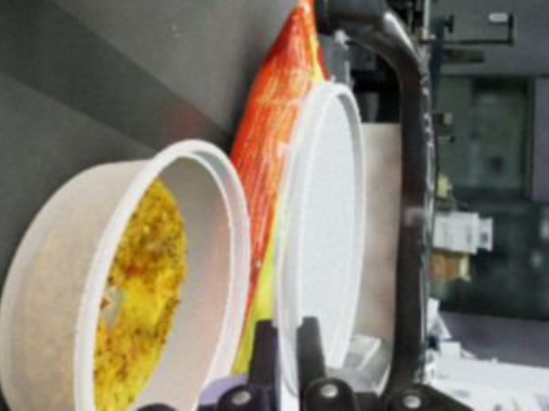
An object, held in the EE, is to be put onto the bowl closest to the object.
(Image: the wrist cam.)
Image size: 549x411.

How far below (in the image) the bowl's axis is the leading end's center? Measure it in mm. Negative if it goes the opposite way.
-30

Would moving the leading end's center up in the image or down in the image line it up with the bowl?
down

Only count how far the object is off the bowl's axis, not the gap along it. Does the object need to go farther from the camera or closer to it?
Closer to the camera, by 23 mm.

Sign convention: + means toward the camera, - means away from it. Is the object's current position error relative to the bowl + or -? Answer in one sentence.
The error is -.

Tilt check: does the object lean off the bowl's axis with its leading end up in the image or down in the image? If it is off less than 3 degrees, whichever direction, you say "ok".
ok

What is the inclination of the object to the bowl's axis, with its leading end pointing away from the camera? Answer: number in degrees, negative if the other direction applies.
0.4

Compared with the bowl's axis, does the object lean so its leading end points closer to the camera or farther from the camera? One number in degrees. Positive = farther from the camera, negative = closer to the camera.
0.4
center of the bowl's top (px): (192, 299)
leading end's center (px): (321, 230)
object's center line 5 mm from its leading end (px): (333, 230)
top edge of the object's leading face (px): (335, 89)
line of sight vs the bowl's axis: 64.3 degrees
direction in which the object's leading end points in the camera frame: [-0.97, -0.02, 0.23]
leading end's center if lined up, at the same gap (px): (300, 310)
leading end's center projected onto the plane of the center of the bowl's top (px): (227, 223)
